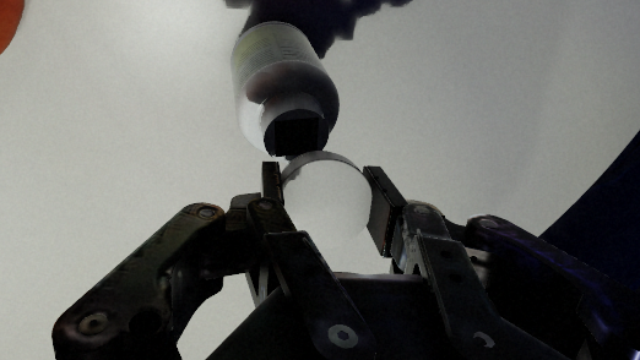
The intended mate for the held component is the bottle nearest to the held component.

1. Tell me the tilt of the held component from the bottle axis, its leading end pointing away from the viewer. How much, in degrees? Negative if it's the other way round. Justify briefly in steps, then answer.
If it were straight, the held component would be seen about 44° from end-on
It's seen about 24° from end-on
Its rear end leans 44 - 24 = 20° toward the viewer, so its leading end points away from the viewer
Final answer: 20
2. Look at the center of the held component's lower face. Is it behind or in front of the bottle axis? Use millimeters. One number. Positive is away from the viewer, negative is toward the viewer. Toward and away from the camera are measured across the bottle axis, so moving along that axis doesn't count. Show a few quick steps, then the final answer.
Leading end at [317, 190], bottle at [296, 137]
Gap along the axis ≈ 27.8 mm
Pushed straight on, it lands at [305, 153]
Its miss has a component of 17.2 px away from the viewer
Scale that way ≈ 1.62 px/mm
Offset = 17.2 / 1.62 = 10.6 mm
Final answer: 10.6
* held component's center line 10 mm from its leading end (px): [321, 199]
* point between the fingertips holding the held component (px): [317, 183]
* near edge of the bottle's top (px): [287, 110]
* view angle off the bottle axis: 36°
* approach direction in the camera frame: [-0.10, -0.58, 0.81]
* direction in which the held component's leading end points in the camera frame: [0.00, -0.27, 0.96]
